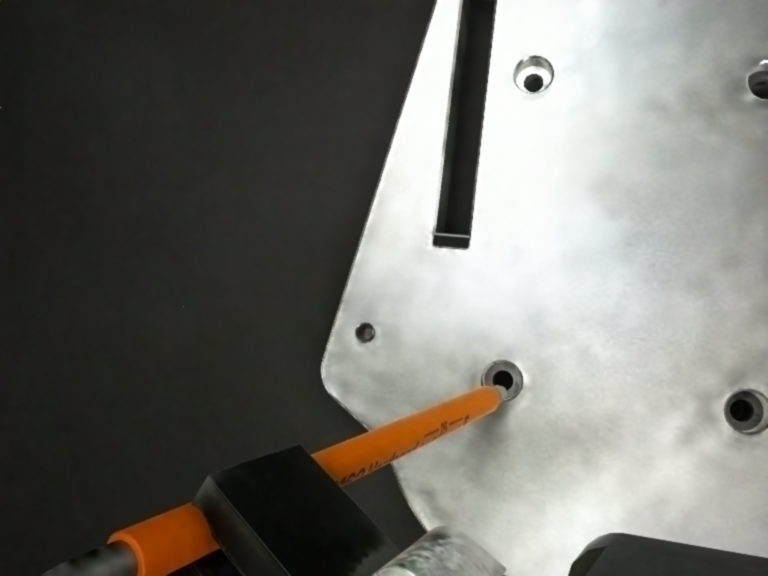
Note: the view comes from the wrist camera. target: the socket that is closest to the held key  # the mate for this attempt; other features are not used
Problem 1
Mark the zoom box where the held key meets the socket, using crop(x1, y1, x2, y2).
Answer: crop(450, 340, 580, 470)
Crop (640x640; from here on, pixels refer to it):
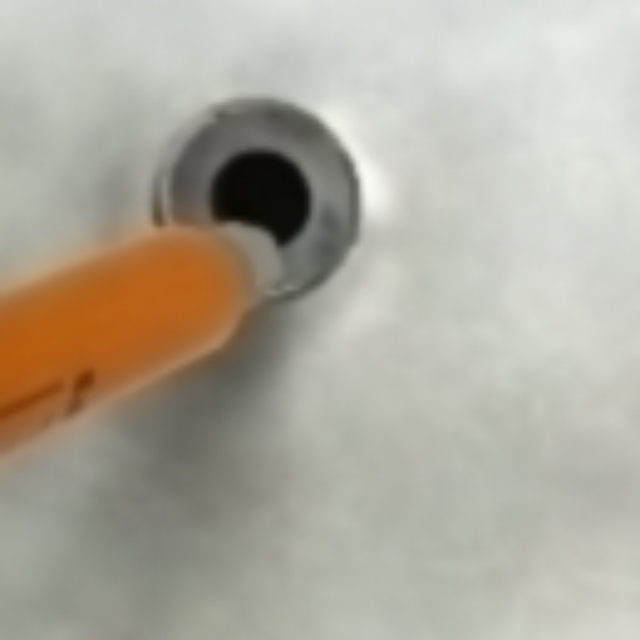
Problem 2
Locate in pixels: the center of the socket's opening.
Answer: (255, 200)
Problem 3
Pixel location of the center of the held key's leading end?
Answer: (249, 260)
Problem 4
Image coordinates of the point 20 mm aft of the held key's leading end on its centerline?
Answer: (128, 314)
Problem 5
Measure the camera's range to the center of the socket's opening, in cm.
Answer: 22.0 cm
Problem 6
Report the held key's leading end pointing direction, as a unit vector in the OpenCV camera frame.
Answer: [0.49, -0.02, 0.87]
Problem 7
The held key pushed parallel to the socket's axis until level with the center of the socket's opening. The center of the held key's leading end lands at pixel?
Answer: (252, 258)
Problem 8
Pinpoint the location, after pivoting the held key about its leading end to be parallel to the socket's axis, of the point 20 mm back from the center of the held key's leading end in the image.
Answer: (232, 268)
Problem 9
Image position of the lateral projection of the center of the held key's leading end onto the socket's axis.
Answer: (253, 200)
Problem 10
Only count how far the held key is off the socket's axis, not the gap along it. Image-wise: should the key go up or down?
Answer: Up
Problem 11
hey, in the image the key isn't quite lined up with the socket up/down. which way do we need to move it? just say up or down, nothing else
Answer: up
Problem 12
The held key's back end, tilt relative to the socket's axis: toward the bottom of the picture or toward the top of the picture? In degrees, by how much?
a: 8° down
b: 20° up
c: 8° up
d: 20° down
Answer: a
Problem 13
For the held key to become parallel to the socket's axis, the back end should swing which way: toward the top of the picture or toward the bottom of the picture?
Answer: Up
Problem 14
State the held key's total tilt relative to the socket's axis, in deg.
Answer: 19
